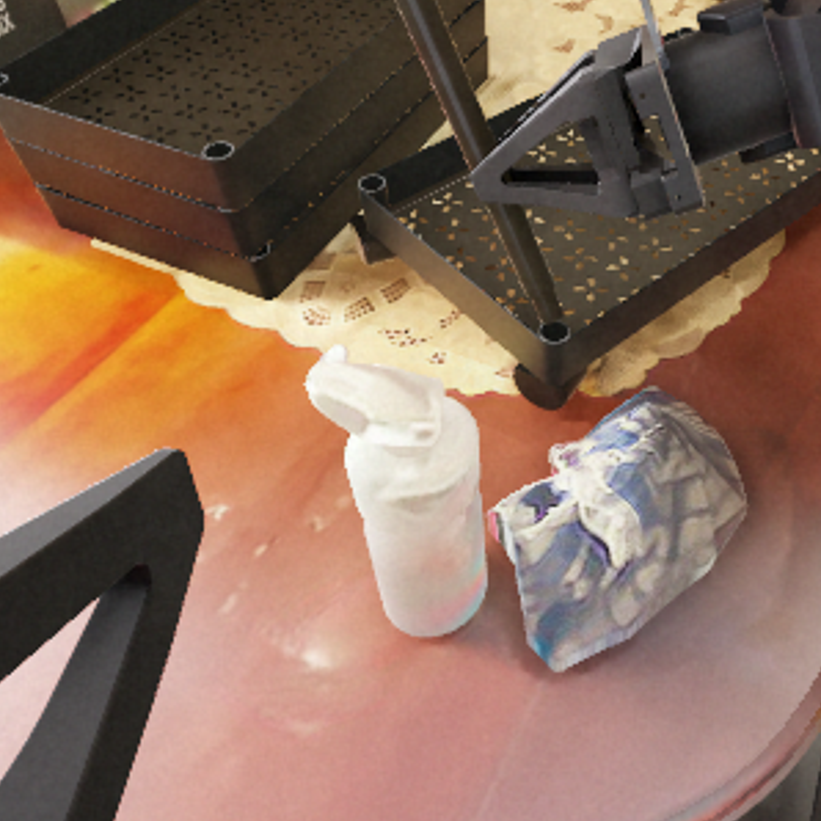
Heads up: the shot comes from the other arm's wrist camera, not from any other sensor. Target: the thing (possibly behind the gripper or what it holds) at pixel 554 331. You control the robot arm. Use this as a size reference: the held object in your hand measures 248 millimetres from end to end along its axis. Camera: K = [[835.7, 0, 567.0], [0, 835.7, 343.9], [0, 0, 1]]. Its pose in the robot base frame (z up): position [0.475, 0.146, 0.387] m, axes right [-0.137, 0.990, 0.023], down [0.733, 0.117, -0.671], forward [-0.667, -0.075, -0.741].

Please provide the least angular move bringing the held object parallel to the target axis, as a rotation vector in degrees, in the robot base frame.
[-25, 15, 0]
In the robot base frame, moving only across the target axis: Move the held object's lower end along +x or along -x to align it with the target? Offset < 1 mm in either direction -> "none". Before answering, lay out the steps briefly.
Move right ≈ 0.9 mm, along [-0.14, 0.99, 0.00]
Move farther from the camera ≈ -7.0 mm, along [-0.99, -0.14, 0.00]
x: 0.9 × -0.14 + -7.0 × -0.99 = 6.8 mm
Answer: +x
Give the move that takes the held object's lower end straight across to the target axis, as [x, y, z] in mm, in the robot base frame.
[6.8, 1.9, 0.0]
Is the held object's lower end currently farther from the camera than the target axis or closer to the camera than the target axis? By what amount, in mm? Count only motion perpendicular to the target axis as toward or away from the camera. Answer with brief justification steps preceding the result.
Leading end at [552, 317], target at [554, 331]
Gap along the axis ≈ 3.6 mm
Pushed straight in, it lands at [552, 322]
Its miss has a component of 9.6 px farther from the camera
Scale that way ≈ 1.37 px/mm
Offset = 9.6 / 1.37 = 7.0 mm
Answer: farther, 7.0 mm
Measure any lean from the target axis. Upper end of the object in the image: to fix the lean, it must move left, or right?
right
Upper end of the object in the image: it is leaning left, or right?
left
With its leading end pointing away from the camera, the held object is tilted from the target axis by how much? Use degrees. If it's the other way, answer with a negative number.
-19
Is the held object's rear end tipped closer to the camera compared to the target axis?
no
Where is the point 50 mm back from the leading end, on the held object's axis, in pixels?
[517, 234]
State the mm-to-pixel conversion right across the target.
1.9
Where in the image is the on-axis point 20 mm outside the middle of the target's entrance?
[554, 305]
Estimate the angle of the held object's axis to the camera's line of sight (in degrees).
65°
